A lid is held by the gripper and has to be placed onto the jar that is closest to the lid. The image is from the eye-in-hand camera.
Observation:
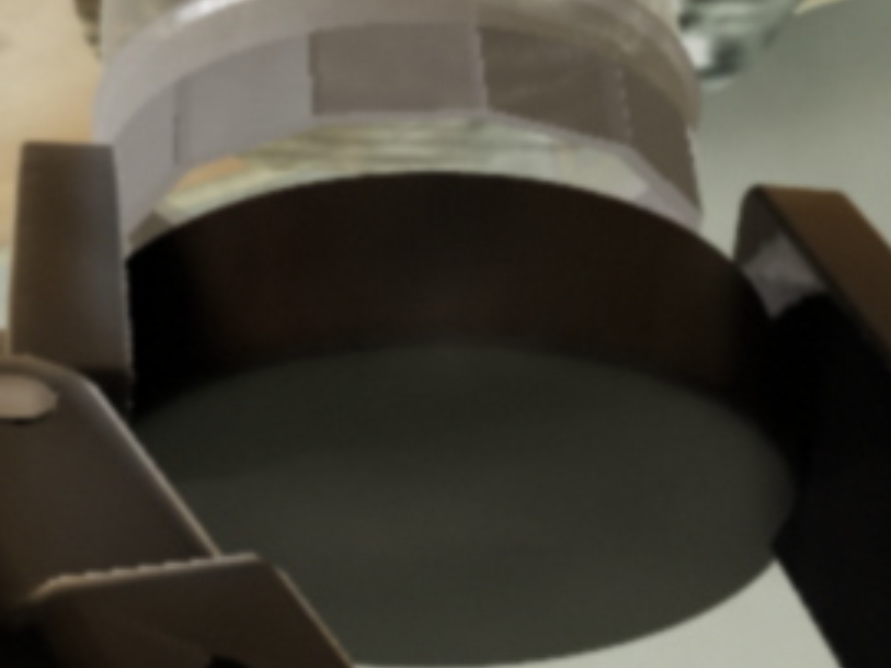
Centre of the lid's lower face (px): (412, 364)
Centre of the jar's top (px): (401, 265)
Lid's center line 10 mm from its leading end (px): (423, 491)
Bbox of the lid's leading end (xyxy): [70, 168, 771, 520]
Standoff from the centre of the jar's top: 7.7 mm
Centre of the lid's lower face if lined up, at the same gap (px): (410, 360)
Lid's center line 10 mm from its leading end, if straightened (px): (425, 496)
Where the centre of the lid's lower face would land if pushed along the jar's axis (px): (402, 269)
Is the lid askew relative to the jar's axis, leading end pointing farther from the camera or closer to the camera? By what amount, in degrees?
5° farther
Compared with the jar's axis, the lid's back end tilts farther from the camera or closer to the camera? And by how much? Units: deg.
5° closer
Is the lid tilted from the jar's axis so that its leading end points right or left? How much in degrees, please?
1° right
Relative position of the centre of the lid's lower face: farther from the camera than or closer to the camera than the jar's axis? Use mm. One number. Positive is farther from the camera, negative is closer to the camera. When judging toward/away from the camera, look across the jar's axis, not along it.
+0.7
